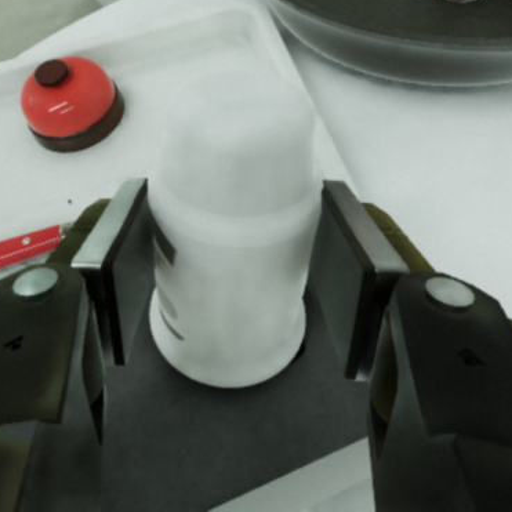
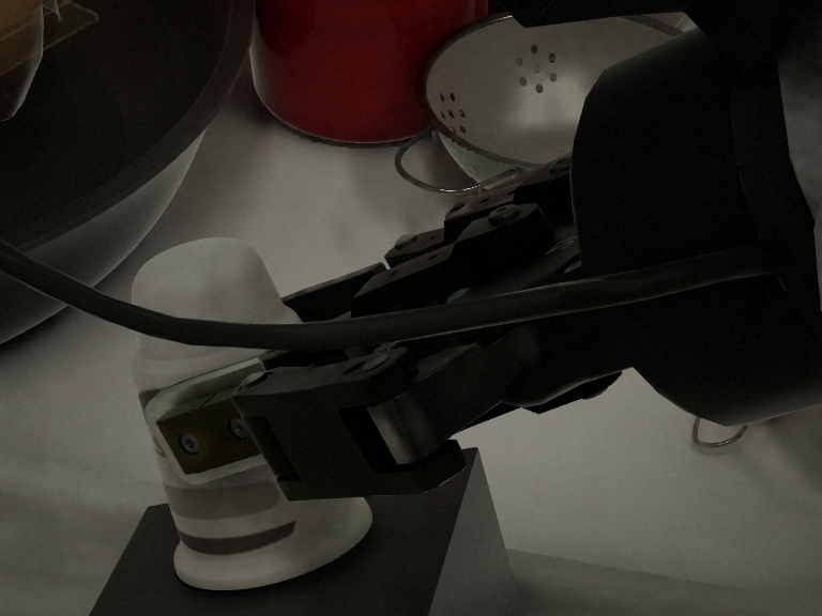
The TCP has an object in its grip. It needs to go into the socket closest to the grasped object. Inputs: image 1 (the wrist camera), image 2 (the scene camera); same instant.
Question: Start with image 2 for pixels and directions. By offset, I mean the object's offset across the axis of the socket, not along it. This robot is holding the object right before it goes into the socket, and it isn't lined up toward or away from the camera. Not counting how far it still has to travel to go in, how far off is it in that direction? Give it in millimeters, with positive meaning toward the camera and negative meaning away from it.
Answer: +5.7 mm
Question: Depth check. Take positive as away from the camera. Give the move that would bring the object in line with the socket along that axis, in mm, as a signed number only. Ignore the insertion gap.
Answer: +5.7
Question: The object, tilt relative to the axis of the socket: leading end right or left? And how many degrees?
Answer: 0 degrees
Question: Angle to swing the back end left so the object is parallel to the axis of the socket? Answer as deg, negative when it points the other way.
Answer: 0
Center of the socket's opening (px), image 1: (239, 303)
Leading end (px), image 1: (227, 308)
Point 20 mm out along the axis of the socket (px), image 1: (243, 259)
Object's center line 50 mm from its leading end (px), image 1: (235, 174)
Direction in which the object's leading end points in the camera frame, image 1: [-0.01, 0.80, 0.60]
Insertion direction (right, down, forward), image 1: [-0.01, 0.80, 0.60]
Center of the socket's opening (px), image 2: (272, 543)
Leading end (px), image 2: (273, 541)
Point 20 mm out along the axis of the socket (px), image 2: (248, 465)
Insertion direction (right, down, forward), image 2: [0.25, 0.91, 0.32]
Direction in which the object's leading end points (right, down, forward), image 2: [0.24, 0.91, 0.32]
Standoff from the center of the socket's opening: 2.6 mm
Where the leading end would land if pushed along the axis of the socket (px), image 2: (276, 552)
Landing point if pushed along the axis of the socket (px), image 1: (226, 314)
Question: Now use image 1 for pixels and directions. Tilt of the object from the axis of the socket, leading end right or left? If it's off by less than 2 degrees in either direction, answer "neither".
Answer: neither
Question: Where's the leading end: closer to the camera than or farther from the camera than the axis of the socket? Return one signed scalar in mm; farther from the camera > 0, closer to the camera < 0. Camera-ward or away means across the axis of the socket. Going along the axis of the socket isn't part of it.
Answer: -4.3
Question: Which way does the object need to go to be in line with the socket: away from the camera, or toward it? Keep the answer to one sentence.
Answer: It needs to go away from the camera.
